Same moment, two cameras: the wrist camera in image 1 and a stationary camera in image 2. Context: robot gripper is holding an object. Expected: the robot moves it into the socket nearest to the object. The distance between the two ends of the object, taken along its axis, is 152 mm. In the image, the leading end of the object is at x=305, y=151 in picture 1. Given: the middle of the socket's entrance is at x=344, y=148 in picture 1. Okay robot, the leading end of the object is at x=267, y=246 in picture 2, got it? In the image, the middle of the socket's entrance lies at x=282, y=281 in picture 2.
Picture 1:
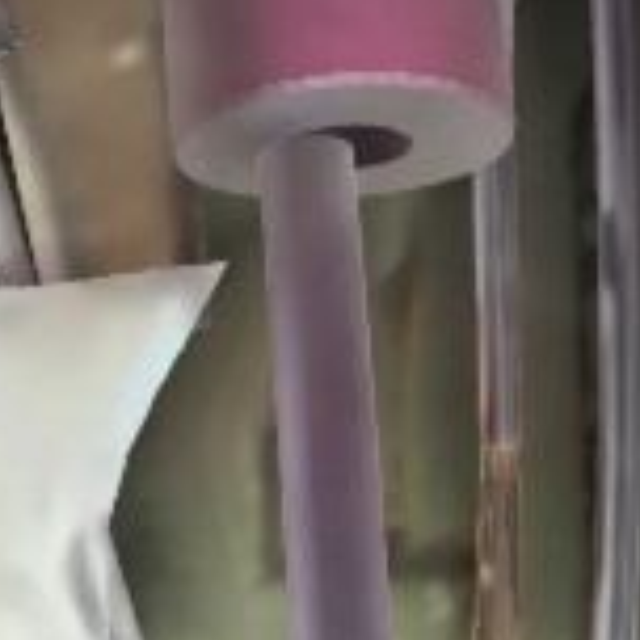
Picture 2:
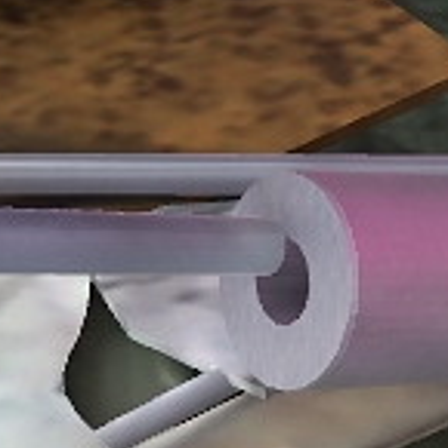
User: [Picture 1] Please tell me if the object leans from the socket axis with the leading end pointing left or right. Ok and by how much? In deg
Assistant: 0 degrees

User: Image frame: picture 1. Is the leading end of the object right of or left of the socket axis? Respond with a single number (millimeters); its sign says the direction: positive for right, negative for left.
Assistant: -2.0

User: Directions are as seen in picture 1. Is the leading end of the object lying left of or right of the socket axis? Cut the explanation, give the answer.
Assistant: Left

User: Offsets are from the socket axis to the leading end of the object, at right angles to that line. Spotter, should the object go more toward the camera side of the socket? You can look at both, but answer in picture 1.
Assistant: No

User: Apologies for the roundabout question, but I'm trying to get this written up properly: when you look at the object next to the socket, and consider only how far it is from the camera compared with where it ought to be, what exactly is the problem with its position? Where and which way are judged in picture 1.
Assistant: It's too close to the camera

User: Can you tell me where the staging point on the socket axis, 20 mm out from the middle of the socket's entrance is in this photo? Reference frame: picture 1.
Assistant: x=375, y=512

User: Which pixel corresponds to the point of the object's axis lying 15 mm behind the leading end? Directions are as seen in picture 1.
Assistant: x=329, y=429

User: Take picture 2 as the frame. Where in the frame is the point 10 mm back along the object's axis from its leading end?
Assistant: x=163, y=245

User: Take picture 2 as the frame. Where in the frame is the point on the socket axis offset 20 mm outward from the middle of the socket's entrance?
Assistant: x=65, y=285

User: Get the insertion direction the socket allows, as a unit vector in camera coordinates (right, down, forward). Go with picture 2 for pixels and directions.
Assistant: [0.79, -0.03, 0.61]

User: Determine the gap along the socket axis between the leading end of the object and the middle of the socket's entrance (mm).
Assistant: 0.8

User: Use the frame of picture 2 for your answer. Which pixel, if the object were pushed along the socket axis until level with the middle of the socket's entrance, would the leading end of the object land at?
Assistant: x=275, y=246

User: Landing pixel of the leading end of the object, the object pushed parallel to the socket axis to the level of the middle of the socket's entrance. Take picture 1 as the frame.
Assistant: x=303, y=137

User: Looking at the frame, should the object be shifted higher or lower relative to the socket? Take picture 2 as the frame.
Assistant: Lower

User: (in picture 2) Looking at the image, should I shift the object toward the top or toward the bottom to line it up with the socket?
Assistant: Shift it toward the bottom of the image.
